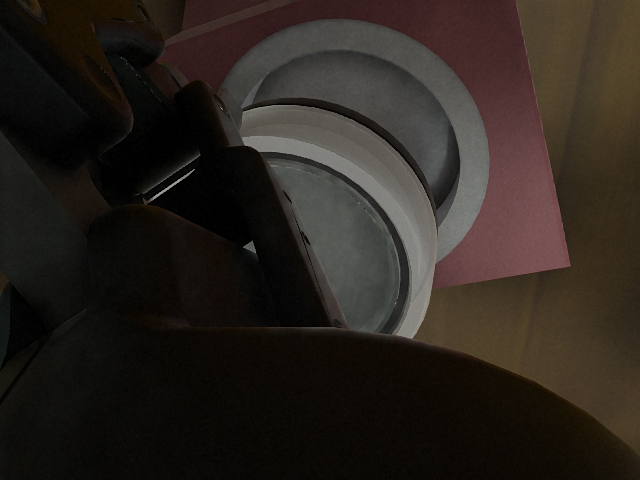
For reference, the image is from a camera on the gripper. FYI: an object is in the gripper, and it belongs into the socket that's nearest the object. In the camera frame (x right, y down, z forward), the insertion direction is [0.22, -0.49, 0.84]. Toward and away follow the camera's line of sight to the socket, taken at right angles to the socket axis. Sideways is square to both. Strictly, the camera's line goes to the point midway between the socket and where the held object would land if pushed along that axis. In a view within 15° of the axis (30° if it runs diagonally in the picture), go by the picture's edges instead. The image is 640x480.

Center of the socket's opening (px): (341,166)
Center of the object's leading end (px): (307,221)
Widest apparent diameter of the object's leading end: 259 px
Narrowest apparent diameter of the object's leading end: 221 px
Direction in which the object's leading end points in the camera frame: [0.23, -0.48, 0.84]
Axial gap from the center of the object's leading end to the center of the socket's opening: 33 mm

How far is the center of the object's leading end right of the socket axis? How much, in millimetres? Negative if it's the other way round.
-2

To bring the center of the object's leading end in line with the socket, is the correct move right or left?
Right

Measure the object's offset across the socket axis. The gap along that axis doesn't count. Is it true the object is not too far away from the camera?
No
